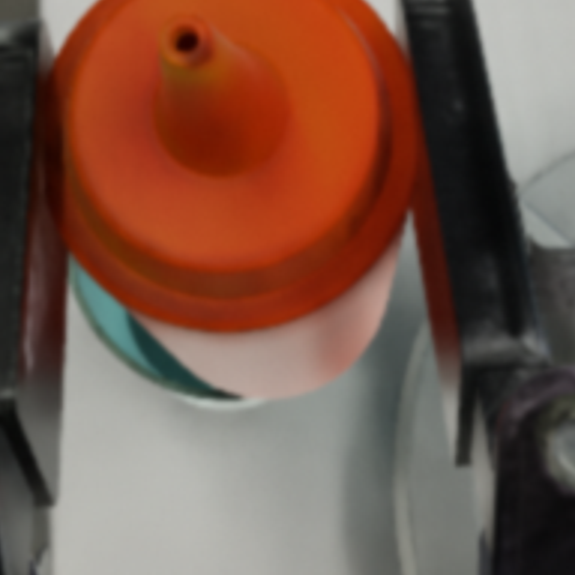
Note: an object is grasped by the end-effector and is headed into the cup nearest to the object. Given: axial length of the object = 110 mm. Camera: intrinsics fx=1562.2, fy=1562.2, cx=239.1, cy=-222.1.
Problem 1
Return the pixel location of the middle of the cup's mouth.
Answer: x=227, y=221
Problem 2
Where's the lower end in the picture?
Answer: x=267, y=268
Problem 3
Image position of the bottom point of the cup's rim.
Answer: x=227, y=392
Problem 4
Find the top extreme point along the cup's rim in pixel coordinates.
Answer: x=228, y=66
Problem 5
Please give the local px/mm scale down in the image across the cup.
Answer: 7.2
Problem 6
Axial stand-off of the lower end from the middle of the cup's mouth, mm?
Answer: Hard to tell when looking along the axis: about 0 to 5 mm. A look from the side would settle it.
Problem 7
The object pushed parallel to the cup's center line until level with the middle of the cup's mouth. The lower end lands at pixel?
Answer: x=266, y=270
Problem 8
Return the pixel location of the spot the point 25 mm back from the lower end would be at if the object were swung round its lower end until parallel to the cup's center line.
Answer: x=273, y=234
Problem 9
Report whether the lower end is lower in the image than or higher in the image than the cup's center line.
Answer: lower
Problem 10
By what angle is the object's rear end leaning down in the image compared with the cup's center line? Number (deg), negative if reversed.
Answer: +0.9
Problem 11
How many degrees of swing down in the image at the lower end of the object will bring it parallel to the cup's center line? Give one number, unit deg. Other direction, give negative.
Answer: +0.9
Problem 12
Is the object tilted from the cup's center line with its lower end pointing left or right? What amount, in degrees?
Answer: 4.1° right
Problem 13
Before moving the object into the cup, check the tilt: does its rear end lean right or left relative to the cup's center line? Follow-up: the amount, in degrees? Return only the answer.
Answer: 4.1° left
